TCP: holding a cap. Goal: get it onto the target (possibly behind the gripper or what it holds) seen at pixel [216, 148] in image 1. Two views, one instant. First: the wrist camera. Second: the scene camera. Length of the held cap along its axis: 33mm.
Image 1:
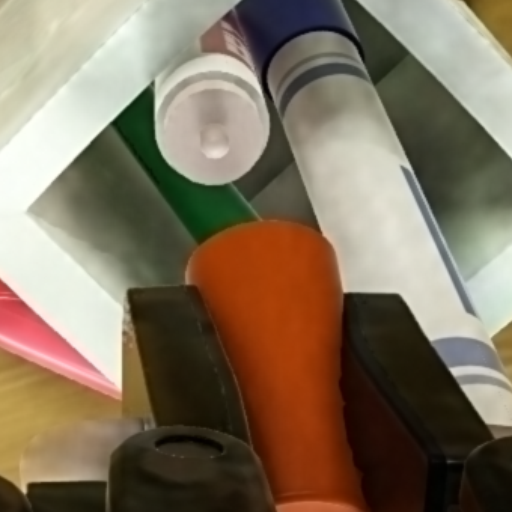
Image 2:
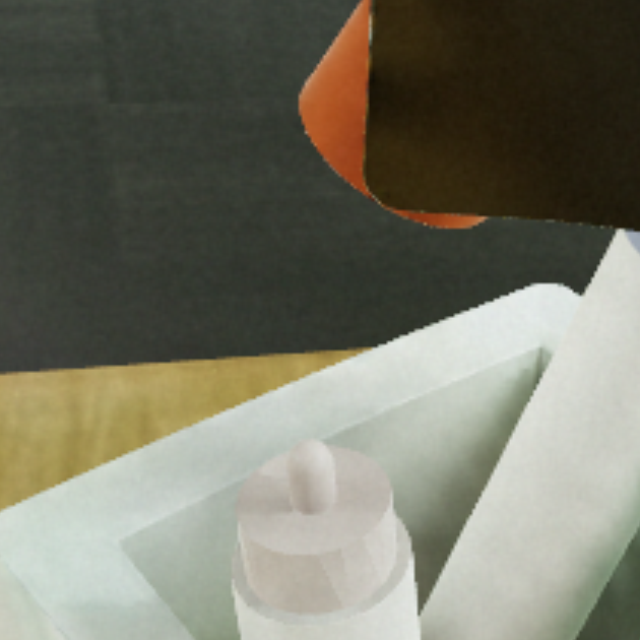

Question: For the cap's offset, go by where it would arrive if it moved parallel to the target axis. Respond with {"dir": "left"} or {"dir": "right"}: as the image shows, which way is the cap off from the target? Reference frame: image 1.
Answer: {"dir": "right"}
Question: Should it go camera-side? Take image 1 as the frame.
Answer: Yes.
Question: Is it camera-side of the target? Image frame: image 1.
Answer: No.
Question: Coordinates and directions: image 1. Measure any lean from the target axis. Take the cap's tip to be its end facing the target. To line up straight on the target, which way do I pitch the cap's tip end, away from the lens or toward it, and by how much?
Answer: Away from the lens, 26.5°
